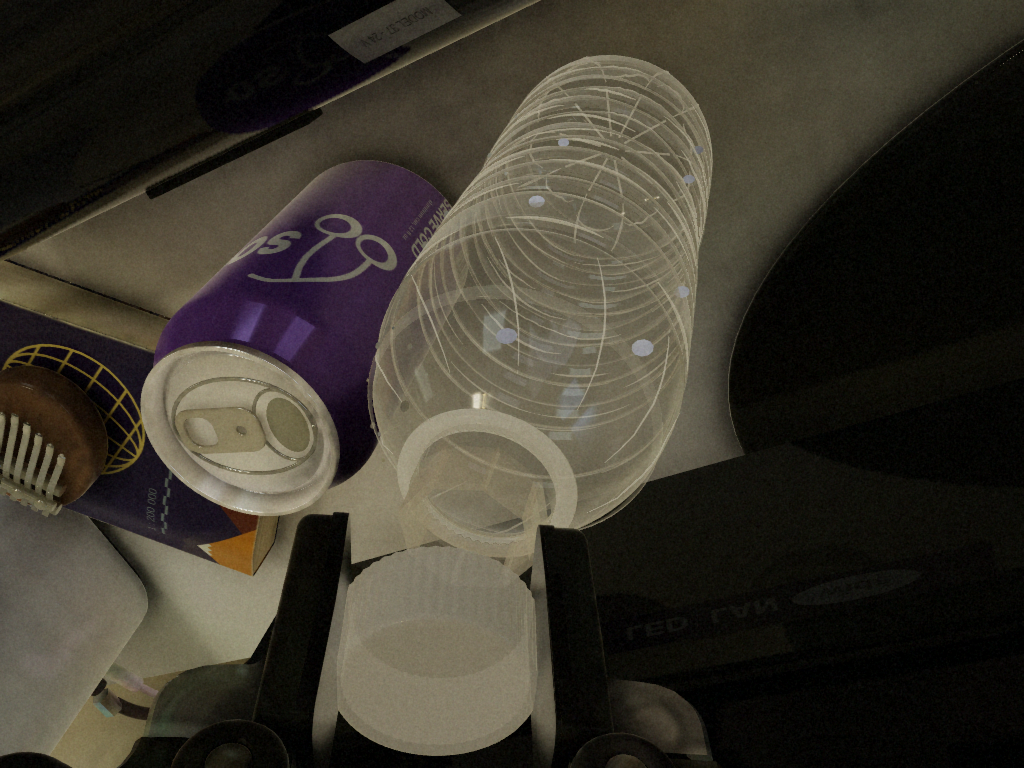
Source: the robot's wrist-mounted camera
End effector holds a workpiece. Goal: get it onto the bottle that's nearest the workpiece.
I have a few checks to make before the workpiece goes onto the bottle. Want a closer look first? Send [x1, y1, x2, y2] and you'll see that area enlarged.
[290, 408, 650, 768]
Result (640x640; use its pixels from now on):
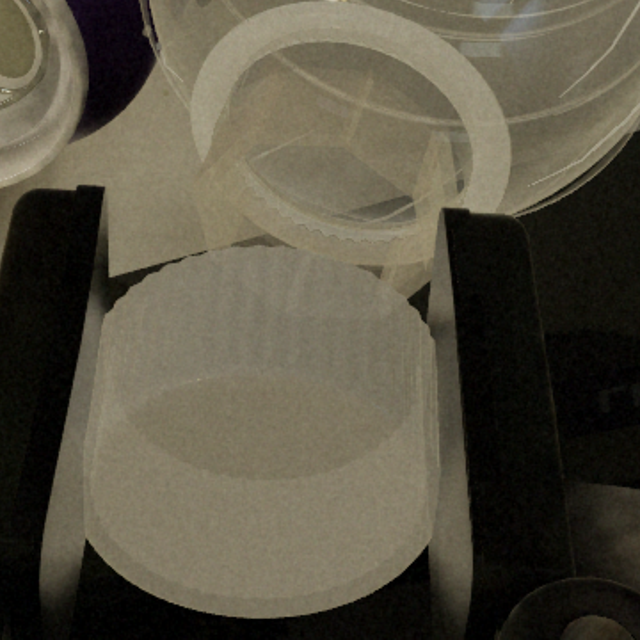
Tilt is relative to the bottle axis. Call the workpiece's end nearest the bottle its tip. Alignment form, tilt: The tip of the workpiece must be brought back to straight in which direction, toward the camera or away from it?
The tip must be brought back 4° toward the camera.
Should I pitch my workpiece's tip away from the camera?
No.
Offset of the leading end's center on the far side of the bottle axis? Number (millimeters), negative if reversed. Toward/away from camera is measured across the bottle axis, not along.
0
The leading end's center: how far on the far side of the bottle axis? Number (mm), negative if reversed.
0
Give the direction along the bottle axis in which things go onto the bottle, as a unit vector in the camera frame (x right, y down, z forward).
[0.21, -0.54, 0.82]
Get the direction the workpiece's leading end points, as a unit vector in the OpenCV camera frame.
[-0.02, -0.54, 0.84]
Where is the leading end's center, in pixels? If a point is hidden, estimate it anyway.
[265, 375]
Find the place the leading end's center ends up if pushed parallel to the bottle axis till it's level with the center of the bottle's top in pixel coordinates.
[319, 229]
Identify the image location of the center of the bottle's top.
[316, 229]
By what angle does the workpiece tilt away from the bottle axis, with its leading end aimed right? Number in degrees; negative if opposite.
-12
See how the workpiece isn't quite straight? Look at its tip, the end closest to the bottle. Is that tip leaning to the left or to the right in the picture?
Left
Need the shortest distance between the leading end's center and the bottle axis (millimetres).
0
